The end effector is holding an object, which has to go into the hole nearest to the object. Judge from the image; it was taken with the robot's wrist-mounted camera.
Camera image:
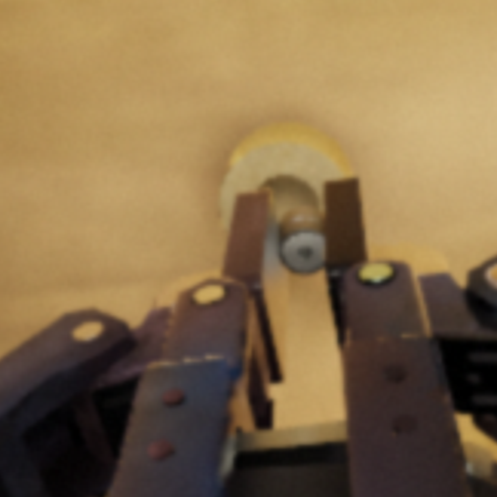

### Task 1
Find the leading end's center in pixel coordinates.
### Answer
(304, 228)

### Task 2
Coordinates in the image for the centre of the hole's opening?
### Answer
(285, 206)

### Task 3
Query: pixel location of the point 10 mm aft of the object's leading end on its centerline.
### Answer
(305, 252)

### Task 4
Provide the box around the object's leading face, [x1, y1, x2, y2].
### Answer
[278, 205, 330, 251]

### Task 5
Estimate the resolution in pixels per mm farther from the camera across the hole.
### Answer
4.0

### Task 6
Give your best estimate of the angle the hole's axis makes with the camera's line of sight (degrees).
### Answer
22 degrees

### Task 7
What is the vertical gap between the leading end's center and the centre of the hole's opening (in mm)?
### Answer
22.8 mm

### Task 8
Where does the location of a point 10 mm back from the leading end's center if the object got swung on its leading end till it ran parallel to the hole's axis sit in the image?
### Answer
(302, 249)

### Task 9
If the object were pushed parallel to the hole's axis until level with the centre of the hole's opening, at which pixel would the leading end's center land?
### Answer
(308, 188)

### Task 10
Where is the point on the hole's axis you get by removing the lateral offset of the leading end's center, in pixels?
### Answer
(278, 247)

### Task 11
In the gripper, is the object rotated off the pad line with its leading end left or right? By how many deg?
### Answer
0 degrees

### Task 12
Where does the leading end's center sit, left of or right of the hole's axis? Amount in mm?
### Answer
Right, 4.7 mm

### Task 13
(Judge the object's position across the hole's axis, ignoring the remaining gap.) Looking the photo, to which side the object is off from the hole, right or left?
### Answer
Right

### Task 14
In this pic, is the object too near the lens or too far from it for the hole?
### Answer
Too near

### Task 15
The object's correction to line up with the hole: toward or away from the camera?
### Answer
Away
